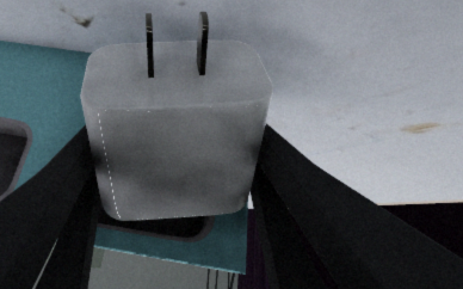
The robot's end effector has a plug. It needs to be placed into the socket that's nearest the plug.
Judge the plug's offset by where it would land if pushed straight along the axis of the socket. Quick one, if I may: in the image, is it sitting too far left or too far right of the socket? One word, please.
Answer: right

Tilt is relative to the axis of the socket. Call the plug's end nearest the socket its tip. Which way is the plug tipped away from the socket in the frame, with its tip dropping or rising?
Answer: dropping

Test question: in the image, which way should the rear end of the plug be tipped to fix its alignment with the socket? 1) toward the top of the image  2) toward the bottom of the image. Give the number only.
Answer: 2

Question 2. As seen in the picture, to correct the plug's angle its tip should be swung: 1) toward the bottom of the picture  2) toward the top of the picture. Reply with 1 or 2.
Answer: 2

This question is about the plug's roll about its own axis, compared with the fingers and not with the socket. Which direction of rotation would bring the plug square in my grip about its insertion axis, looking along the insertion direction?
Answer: Clockwise

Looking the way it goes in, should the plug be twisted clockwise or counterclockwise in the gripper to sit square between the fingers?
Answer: It should be twisted clockwise in the gripper.

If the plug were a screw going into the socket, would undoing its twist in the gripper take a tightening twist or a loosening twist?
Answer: It would take a tightening twist of 2.8 degrees.

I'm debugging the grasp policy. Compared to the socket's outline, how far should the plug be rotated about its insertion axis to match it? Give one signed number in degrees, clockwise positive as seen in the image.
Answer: 12.8°

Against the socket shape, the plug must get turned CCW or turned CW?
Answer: CW

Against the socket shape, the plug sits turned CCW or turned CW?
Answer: CCW
